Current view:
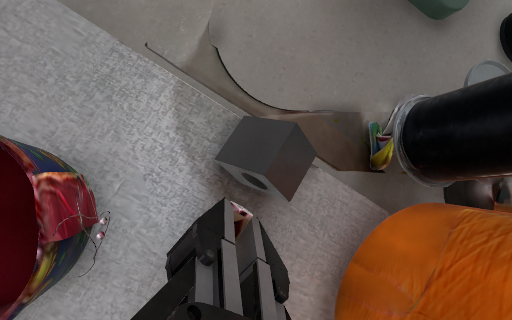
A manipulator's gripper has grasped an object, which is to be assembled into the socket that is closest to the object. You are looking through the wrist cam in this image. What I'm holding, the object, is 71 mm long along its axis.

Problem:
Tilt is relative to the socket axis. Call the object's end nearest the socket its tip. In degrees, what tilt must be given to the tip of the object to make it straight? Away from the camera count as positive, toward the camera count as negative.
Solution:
+11°

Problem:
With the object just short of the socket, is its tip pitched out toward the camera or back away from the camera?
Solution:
Out toward the camera

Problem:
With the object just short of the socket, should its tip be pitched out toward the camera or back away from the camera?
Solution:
Back away from the camera

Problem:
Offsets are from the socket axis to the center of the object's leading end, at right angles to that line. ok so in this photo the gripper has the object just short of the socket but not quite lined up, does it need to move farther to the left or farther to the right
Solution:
farther to the left

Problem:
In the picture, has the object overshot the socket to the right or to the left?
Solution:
It has overshot to the right.

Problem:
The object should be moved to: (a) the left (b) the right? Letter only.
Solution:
a
